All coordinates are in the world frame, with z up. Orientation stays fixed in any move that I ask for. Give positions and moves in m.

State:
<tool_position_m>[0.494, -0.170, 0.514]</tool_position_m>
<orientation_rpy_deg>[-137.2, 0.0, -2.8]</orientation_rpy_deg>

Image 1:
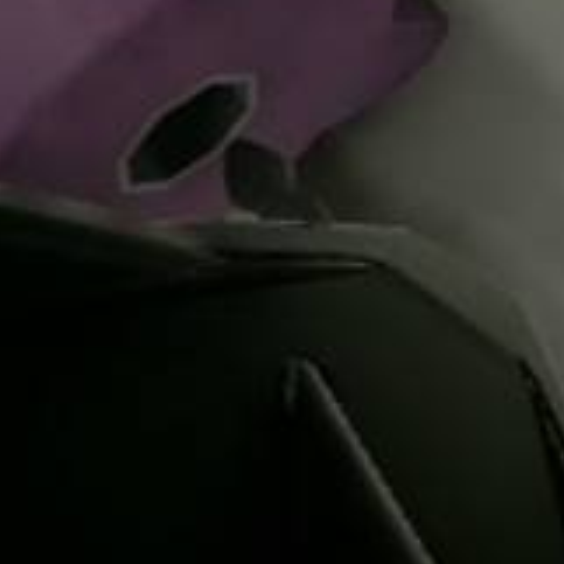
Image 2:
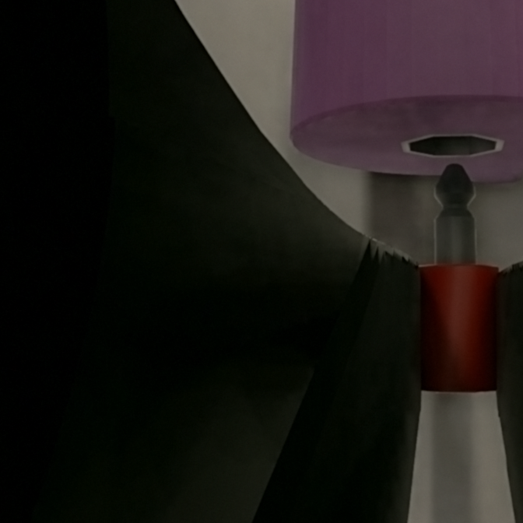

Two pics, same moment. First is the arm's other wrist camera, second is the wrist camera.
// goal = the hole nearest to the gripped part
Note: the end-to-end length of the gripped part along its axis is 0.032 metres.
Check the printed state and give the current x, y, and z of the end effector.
[0.494, -0.170, 0.514]
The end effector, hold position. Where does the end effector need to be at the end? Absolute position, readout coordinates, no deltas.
[0.494, -0.170, 0.514]
